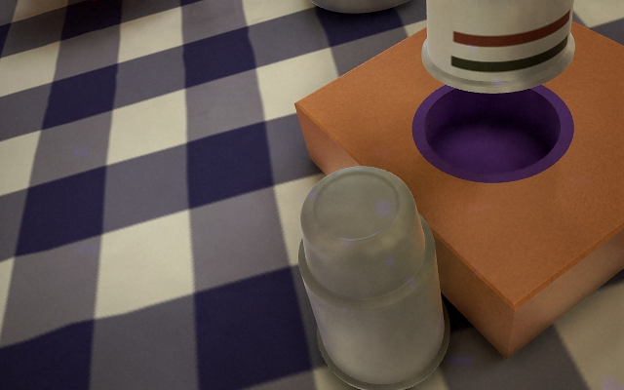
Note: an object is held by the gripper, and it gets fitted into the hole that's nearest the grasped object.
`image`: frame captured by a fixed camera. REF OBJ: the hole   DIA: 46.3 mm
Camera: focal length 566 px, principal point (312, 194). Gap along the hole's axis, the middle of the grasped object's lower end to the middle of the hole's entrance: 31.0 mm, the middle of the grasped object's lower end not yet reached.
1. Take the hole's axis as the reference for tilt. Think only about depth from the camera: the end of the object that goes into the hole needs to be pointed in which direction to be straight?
Away from the camera
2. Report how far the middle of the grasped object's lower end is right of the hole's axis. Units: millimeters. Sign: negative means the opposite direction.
0.2
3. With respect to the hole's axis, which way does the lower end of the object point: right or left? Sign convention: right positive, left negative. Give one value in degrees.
1
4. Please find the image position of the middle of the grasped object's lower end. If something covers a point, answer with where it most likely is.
(495, 53)
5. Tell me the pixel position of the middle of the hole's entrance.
(490, 124)
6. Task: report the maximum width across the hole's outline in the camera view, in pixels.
137 px
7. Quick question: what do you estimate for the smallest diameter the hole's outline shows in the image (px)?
92 px
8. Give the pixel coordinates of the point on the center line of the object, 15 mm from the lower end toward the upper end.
(497, 9)
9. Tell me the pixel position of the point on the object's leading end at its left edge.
(422, 55)
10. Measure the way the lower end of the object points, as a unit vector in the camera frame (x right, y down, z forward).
[0.18, 0.71, 0.69]
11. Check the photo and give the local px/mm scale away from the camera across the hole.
2.0
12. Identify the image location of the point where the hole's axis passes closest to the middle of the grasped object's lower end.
(494, 52)
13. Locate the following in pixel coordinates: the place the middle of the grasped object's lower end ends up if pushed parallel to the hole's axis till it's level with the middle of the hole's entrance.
(490, 125)
